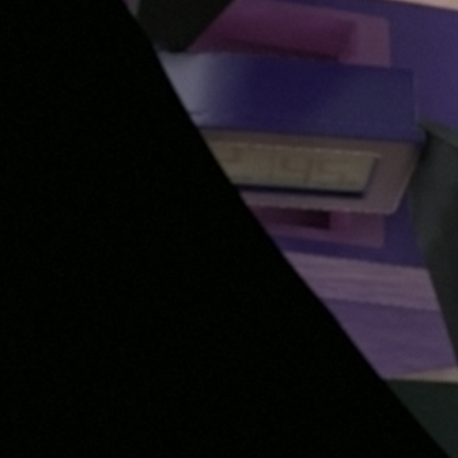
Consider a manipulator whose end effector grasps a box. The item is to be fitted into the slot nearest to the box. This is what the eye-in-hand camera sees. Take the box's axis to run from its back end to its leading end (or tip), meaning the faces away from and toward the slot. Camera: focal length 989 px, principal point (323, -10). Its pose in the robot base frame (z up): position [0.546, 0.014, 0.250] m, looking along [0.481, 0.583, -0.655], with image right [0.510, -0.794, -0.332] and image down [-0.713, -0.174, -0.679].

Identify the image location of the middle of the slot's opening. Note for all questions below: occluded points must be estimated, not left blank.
(208, 171)
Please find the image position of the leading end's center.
(247, 168)
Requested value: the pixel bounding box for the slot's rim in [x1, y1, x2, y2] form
[49, 109, 354, 233]
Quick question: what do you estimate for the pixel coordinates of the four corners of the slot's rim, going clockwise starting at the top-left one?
(67, 109), (354, 150), (349, 233), (49, 194)
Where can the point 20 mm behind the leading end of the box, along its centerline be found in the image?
(251, 123)
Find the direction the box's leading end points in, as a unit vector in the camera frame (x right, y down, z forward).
[-0.10, 0.55, 0.83]
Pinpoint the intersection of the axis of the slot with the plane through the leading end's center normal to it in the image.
(214, 155)
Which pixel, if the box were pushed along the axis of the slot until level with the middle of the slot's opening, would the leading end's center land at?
(239, 183)
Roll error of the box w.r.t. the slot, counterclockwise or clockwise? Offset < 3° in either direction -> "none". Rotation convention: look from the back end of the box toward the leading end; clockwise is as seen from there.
none
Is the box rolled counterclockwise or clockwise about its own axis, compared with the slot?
Counterclockwise
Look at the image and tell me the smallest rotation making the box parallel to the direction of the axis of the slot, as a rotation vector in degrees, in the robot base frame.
[8, -2, -2]
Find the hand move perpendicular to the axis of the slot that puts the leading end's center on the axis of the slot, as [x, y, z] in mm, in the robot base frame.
[-1.5, 5.3, 3.9]
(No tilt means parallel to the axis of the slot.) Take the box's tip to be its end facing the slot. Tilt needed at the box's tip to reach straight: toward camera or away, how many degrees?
Away, 5°
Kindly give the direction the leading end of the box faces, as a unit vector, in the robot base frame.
[-0.05, 0.47, -0.88]
